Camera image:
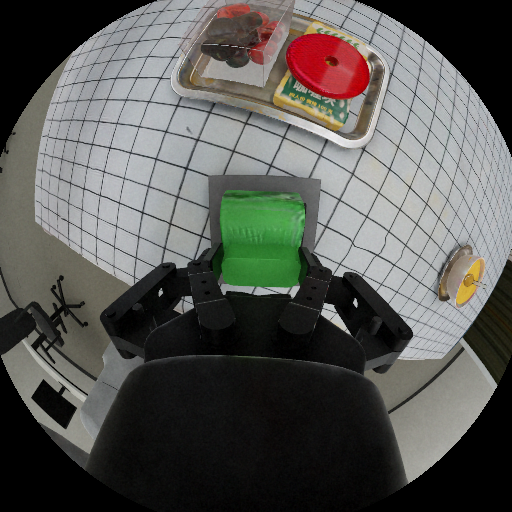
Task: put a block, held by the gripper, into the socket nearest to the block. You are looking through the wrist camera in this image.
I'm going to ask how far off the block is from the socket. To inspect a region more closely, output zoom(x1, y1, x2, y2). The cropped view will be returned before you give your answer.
zoom(200, 140, 350, 290)
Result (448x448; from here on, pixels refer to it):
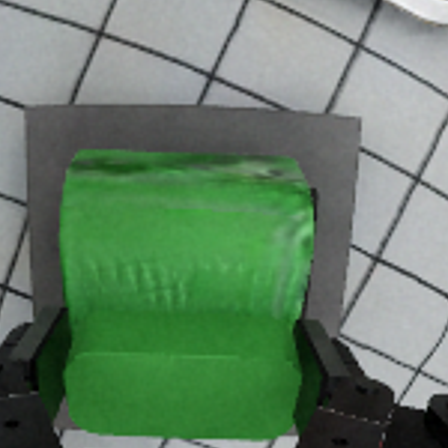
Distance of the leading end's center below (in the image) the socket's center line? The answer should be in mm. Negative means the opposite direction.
-15
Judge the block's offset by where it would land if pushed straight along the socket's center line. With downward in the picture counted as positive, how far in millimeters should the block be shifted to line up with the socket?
+15 mm
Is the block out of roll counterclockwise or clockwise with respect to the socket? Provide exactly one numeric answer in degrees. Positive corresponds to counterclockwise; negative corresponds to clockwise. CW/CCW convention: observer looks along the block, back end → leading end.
0
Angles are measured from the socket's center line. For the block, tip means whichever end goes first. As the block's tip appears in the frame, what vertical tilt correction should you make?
Tip tilted down
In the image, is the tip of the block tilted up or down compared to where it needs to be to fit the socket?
up
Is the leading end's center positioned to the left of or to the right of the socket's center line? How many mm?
Left, 12 mm
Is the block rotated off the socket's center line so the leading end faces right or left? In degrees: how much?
0°
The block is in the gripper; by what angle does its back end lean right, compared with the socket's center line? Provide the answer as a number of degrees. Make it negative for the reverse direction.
0
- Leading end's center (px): (182, 246)
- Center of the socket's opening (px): (215, 277)
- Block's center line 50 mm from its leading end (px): (178, 339)
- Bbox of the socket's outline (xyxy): [118, 178, 319, 366]
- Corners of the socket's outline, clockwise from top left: (118, 178), (319, 187), (300, 366), (119, 360)
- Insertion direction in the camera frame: [0.03, -0.40, 0.92]
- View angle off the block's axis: 27°
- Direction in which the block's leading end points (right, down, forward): [0.04, -0.60, 0.80]
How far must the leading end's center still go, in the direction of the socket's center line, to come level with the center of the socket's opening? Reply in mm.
Can't tell exactly from this far: roughly 13 to 34 mm. A closer look would settle it.
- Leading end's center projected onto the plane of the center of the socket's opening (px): (182, 234)
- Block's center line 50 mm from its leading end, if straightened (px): (180, 296)
